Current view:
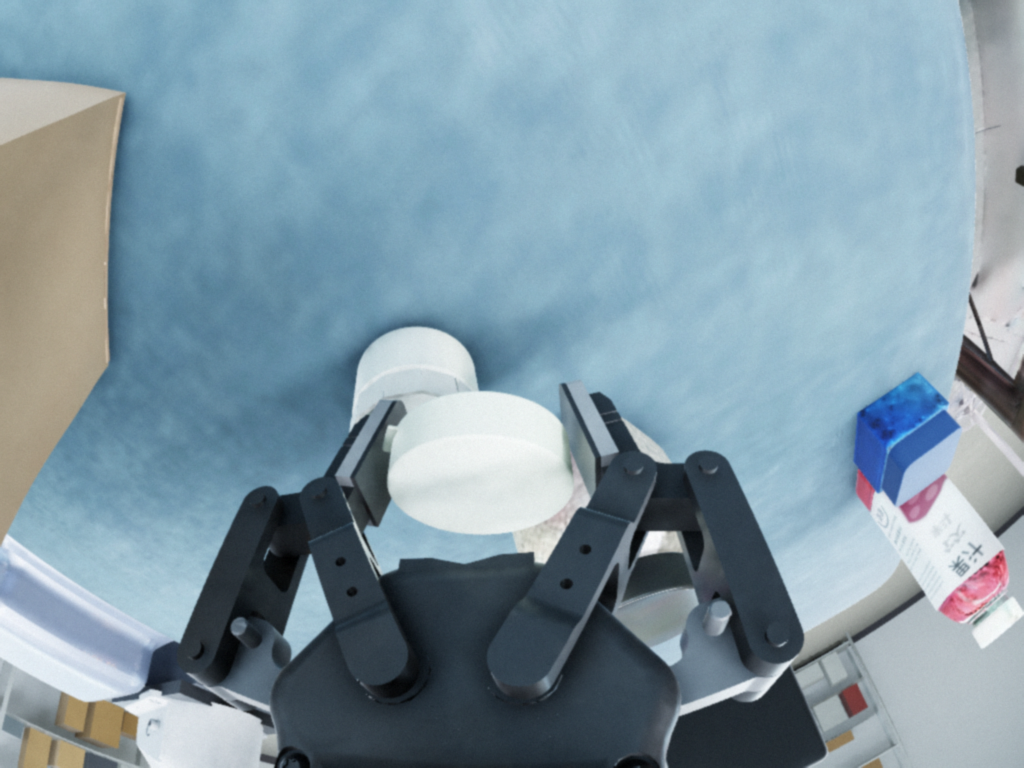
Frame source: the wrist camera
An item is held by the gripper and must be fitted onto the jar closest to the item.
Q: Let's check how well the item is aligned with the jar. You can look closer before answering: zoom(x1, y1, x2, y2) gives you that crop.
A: zoom(350, 250, 750, 650)
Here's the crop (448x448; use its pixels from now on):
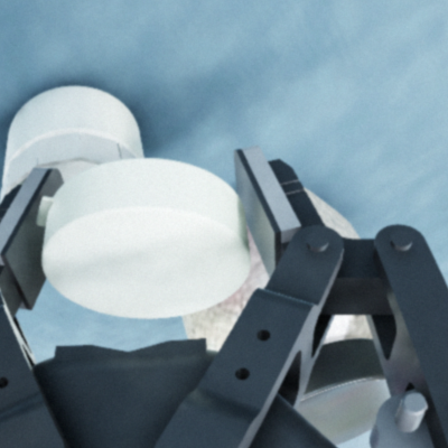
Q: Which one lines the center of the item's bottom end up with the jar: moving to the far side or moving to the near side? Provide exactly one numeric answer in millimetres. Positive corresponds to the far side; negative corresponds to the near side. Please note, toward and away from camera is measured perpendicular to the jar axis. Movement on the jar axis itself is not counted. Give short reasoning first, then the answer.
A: Leading end at [146, 223], jar at [76, 219]
Gap along the axis ≈ 25.9 mm
Pushed straight on, it lands at [136, 163]
Its miss has a component of 50.1 px to the near side
Scale that way ≈ 2.35 px/mm
Offset = 50.1 / 2.35 = 21.3 mm
Answer: 21.3
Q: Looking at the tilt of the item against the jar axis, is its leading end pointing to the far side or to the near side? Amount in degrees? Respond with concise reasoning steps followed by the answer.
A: Leading end at [146, 223]
10 mm back along its center line: [146, 253]
If it were straight, that would be at [151, 250]
The difference has a component of 3.9 px to the far side
At about 2.56 px/mm, that's 3.9 / 2.56 = 1.5 mm
Its tail end leans asin(1.5 / 10) = 9° that way, so its leading end points to the near side
Answer: near side, 9 degrees
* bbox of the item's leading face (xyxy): [48, 156, 244, 273]
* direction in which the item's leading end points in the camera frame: [-0.03, -0.72, 0.69]
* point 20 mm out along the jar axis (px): [78, 265]
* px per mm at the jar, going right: 3.0
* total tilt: 12 degrees
